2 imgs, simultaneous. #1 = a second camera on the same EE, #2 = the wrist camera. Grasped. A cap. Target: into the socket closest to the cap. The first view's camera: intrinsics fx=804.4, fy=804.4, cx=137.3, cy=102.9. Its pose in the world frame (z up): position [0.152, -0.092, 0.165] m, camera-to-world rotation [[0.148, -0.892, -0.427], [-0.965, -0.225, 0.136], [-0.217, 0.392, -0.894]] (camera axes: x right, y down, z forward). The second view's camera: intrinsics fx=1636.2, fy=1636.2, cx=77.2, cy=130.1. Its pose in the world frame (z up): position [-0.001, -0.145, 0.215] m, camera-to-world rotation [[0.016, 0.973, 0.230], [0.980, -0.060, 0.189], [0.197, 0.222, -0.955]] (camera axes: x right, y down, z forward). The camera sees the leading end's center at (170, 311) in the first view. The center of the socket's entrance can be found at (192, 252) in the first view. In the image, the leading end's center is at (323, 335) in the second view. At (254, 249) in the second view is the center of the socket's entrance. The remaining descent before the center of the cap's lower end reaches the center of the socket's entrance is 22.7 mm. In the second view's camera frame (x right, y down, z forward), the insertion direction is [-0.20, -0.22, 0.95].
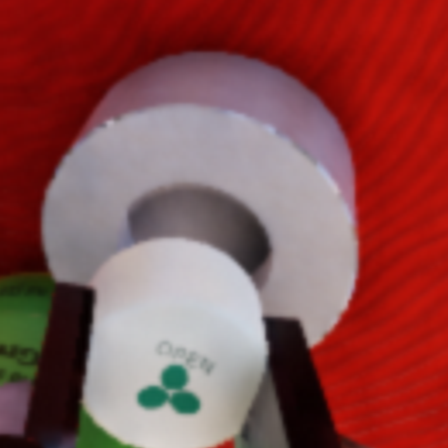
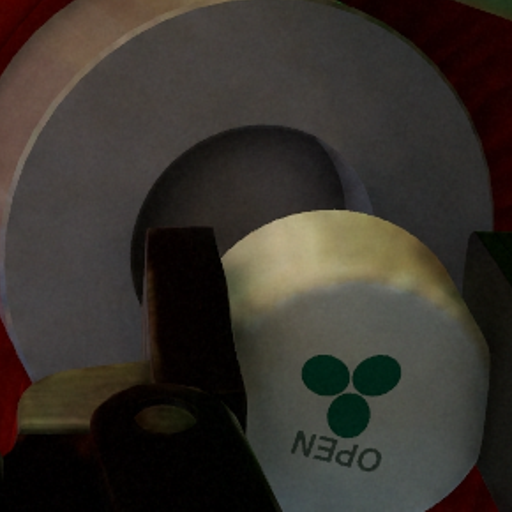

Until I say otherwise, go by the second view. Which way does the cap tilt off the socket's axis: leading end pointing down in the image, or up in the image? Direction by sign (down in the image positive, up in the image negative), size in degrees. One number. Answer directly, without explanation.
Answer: -4.1
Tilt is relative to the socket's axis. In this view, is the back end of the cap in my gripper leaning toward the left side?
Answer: Yes
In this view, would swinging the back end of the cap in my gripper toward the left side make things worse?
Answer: Yes
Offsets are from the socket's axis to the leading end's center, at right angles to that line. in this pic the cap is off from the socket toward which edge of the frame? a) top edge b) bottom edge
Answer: b
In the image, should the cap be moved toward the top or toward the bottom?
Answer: Top
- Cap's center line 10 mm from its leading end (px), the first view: (171, 349)
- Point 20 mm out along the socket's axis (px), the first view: (174, 316)
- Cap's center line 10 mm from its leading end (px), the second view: (337, 375)
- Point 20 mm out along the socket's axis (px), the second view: (309, 302)
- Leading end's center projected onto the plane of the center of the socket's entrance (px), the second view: (259, 271)
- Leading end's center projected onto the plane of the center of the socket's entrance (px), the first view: (191, 239)
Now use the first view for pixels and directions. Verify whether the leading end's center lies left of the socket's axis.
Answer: Yes
